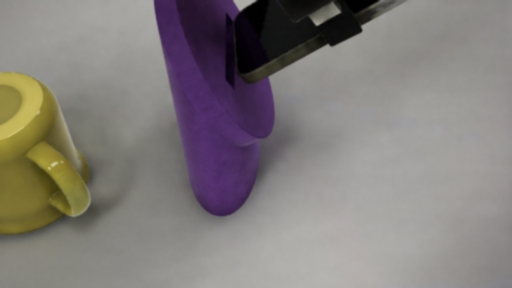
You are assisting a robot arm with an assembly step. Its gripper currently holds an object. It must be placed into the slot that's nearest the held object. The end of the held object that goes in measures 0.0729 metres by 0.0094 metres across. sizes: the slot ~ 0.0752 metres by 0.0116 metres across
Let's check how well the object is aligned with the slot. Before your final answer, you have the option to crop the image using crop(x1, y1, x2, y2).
crop(180, 0, 350, 170)
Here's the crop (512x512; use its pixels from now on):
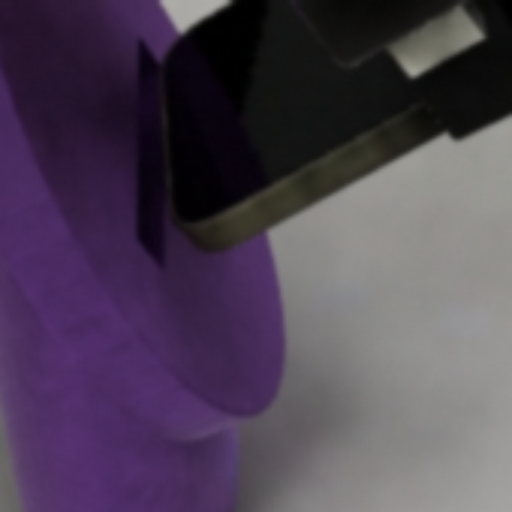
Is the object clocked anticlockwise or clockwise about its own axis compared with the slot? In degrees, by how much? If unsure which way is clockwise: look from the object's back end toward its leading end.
1° anticlockwise
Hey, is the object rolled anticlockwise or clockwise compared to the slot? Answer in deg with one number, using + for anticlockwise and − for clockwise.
+1
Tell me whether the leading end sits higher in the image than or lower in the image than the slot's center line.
lower
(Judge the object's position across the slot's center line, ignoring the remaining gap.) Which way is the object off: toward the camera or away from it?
Toward the camera, 4 mm.
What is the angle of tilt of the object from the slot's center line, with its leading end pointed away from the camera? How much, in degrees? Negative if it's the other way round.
+1
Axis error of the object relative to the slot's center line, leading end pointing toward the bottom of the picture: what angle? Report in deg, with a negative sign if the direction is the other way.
+4
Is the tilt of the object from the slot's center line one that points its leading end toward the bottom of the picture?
yes
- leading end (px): (172, 153)
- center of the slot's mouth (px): (151, 148)
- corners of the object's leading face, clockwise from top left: (155, 62), (177, 88), (191, 253), (167, 227)
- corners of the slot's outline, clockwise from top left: (138, 35), (163, 69), (164, 273), (136, 238)
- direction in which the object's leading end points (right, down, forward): [-0.83, 0.42, 0.36]
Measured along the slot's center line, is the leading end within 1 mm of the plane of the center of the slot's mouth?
no
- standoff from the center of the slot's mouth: 6 mm
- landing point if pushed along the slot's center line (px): (151, 163)
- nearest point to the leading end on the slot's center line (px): (171, 138)
